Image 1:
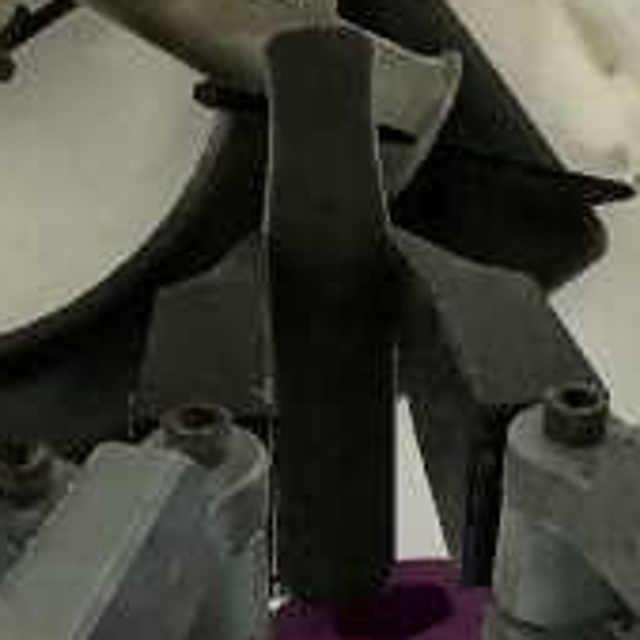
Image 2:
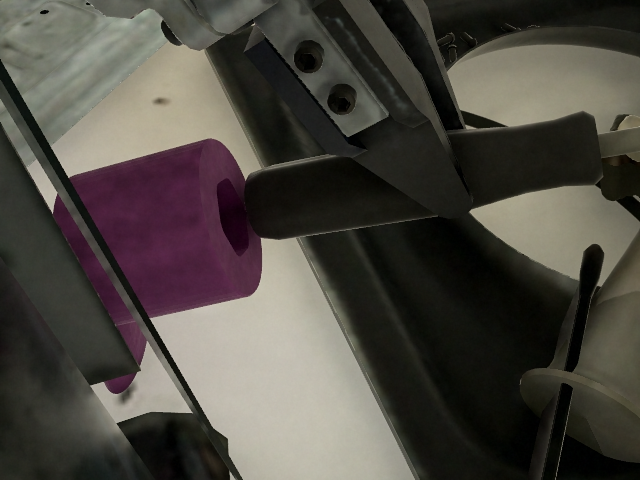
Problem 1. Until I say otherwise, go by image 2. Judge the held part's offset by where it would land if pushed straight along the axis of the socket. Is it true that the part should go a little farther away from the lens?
No

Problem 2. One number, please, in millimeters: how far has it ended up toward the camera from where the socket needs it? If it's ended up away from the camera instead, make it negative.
-9 mm

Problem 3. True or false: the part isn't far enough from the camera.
False

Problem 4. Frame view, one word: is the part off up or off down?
up

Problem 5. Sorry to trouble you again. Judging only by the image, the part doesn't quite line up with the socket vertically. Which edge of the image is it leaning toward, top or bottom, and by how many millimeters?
Top, 1 mm

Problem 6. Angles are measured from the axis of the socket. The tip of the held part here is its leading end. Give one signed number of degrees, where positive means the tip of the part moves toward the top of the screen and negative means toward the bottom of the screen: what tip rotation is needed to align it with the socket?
-4

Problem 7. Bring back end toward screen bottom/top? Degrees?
Toward screen top, 4°

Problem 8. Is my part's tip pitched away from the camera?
Yes.

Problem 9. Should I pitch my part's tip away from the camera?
No.

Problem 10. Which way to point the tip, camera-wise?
Toward the camera.
